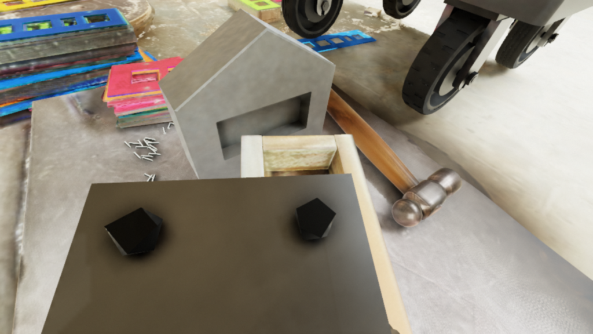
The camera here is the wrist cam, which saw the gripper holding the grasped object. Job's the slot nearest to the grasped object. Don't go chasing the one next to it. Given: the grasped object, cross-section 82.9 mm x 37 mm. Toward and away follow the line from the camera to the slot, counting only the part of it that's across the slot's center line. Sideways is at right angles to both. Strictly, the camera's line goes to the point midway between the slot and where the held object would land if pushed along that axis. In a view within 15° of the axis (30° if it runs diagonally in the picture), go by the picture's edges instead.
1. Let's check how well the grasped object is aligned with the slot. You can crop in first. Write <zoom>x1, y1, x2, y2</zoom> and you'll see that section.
<zoom>160, 30, 410, 280</zoom>
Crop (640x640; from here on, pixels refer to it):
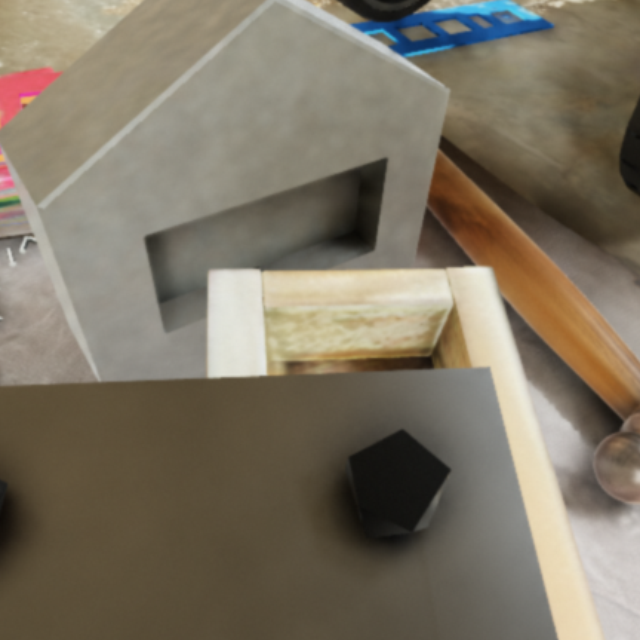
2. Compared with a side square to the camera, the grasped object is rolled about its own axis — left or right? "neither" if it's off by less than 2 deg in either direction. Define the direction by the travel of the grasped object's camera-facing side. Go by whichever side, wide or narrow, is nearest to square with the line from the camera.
Right
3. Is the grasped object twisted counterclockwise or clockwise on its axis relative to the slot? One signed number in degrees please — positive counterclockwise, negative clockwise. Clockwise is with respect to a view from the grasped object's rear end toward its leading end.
0.5
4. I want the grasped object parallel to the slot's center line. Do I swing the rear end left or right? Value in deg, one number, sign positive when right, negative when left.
27.4
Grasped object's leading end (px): (347, 305)
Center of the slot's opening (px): (277, 244)
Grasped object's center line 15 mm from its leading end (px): (353, 346)
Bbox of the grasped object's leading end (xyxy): [206, 265, 493, 341]
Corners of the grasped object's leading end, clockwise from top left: (206, 267), (493, 265), (459, 334), (214, 341)
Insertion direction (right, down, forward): [-0.57, -0.66, 0.50]
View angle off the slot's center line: 48.3 deg
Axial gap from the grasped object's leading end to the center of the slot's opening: 36 mm
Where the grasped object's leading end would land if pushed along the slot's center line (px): (287, 238)
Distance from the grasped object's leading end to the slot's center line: 4 mm
